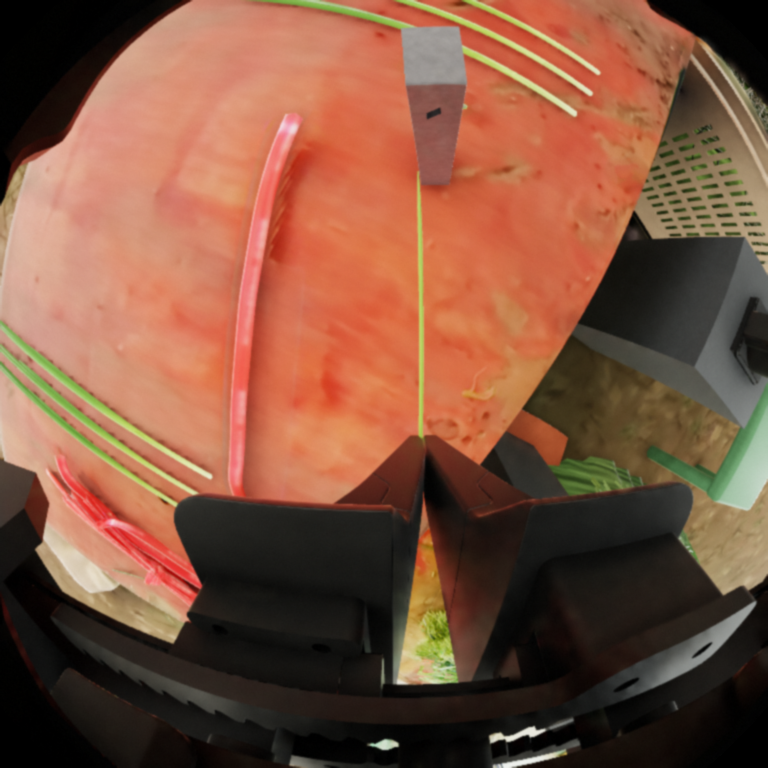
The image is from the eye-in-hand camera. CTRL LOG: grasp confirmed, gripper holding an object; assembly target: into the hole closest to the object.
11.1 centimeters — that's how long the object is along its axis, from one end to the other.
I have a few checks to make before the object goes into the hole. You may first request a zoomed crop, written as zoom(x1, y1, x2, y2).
zoom(250, 20, 490, 260)
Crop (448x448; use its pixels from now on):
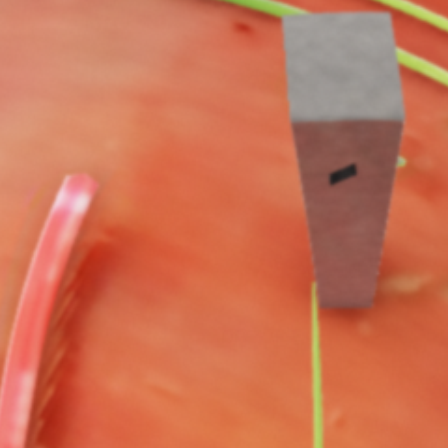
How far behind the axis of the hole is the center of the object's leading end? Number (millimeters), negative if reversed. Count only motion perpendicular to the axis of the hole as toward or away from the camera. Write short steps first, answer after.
Leading end at [313, 281], hole at [342, 174]
Gap along the axis ≈ 22.5 mm
Pushed straight in, it lands at [306, 165]
Its miss has a component of 10.2 px toward the viewer
Scale that way ≈ 2.43 px/mm
Offset = 10.2 / 2.43 = 4.2 mm
Final answer: -4.2
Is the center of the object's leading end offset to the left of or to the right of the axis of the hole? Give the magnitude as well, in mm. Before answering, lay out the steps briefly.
Leading end at [313, 281], hole at [342, 174]
Gap along the axis ≈ 22.5 mm
Pushed straight in, it lands at [306, 165]
Its miss has a component of 35.2 px to the left
Scale that way ≈ 5.88 px/mm
Offset = 35.2 / 5.88 = 6.0 mm
Final answer: Left, 6.0 mm
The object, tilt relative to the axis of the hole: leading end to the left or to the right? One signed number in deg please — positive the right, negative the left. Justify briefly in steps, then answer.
Leading end at [313, 281]
20 mm back along its center line: [317, 394]
If it were straight, that would be at [318, 397]
The difference has a component of 1.0 px to the left
At about 6.29 px/mm, that's 1.0 / 6.29 = 0.2 mm
Its back end leans asin(0.2 / 20) = 1° that way, so its leading end points to the right
Final answer: +1
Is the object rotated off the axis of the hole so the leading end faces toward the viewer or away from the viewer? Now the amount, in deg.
Away, 8 degrees
